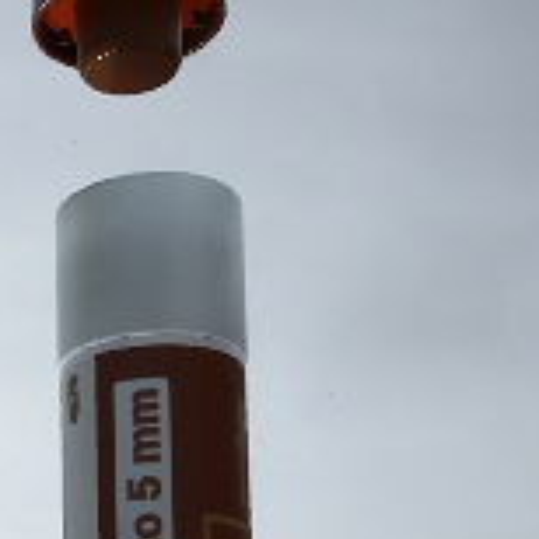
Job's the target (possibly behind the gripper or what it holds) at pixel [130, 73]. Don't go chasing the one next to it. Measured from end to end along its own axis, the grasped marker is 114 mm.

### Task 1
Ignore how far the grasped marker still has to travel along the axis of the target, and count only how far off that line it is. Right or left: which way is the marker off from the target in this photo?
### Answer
It's off to the right.
